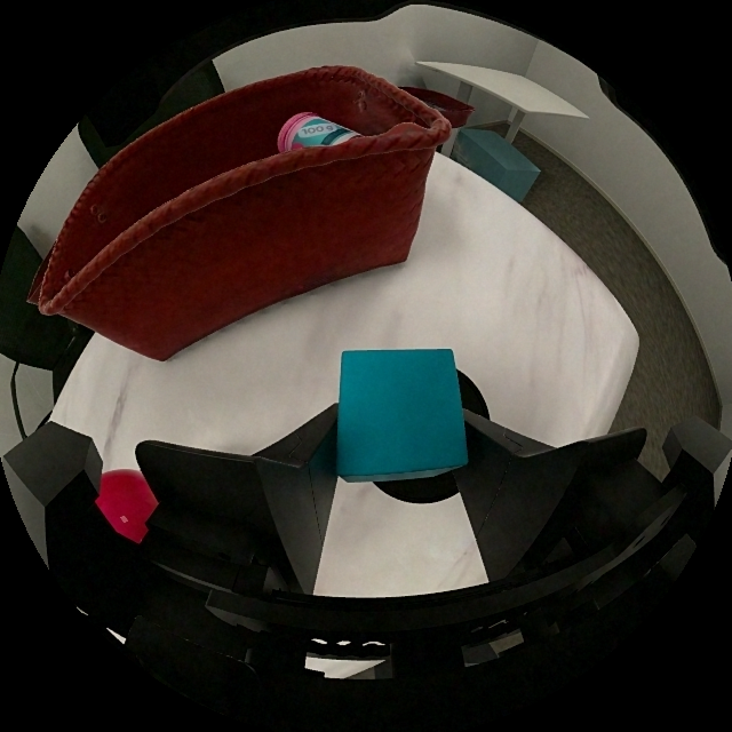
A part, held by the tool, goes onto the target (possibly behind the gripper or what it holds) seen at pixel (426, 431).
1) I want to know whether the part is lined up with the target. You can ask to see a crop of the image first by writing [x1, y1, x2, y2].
[180, 270, 560, 650]
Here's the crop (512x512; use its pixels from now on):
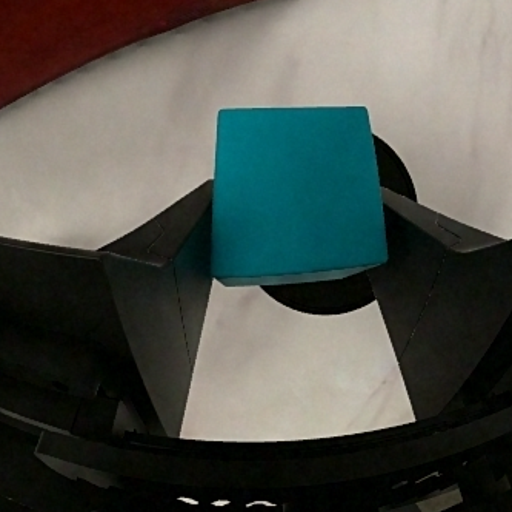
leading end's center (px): [284, 222]
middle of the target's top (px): [331, 217]
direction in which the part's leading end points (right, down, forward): [-0.03, 0.48, 0.87]
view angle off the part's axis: 15°
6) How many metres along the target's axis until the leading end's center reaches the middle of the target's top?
Can't tell exactly from nearly end-on: probably 0.0210 to 0.0380 m. A look from the side would settle it.
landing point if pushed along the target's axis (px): [275, 220]
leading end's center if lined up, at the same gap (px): [354, 218]
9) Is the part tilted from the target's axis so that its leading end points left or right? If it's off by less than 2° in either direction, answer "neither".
neither
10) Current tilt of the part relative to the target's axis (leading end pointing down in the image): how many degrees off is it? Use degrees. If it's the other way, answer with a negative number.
16
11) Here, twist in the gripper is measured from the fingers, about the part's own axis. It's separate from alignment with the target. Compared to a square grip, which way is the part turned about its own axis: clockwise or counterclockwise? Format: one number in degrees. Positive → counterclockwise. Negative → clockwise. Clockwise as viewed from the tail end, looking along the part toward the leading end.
0
